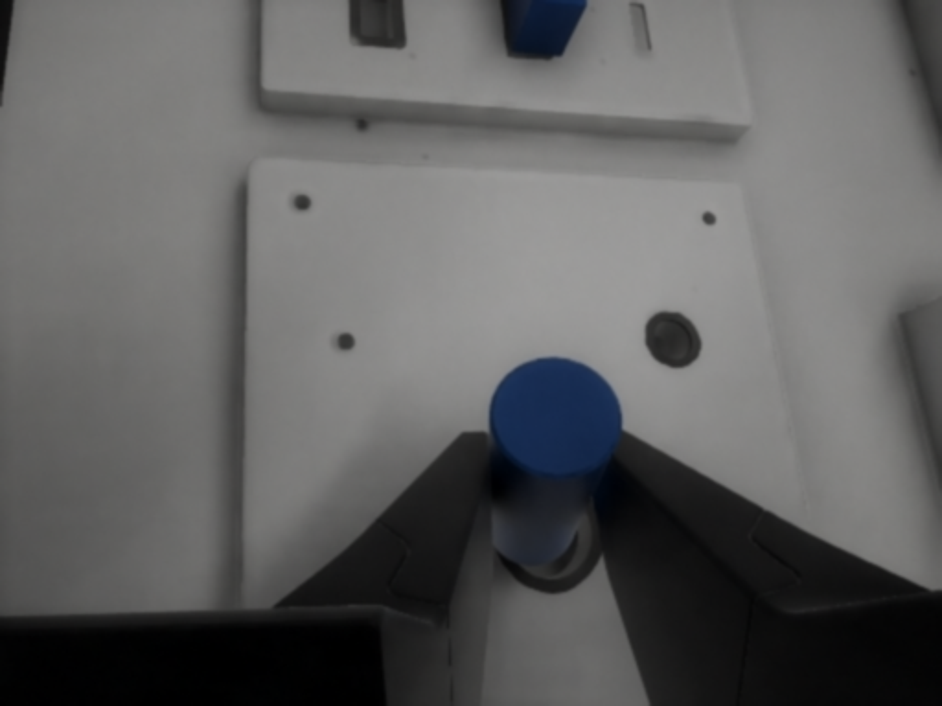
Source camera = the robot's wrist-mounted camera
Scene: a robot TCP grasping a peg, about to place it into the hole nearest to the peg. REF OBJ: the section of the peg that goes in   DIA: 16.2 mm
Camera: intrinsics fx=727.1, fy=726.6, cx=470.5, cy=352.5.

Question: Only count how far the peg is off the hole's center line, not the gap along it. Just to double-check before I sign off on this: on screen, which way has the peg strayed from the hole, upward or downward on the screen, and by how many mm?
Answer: Upward, 3 mm
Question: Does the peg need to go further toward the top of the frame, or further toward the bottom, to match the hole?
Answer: Further toward the bottom
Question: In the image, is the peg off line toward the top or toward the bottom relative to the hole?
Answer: Toward the top
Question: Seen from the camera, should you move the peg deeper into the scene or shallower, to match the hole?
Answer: Deeper
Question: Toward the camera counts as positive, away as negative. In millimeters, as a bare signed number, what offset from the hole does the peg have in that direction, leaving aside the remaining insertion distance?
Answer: 5
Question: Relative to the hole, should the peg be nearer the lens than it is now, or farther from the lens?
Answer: Farther
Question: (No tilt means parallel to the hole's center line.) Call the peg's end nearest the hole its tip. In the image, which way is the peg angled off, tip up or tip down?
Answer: Tip down
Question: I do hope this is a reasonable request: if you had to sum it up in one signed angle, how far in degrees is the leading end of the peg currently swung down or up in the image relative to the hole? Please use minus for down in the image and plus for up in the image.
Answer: -13.2°
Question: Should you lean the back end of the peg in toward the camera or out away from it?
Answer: away
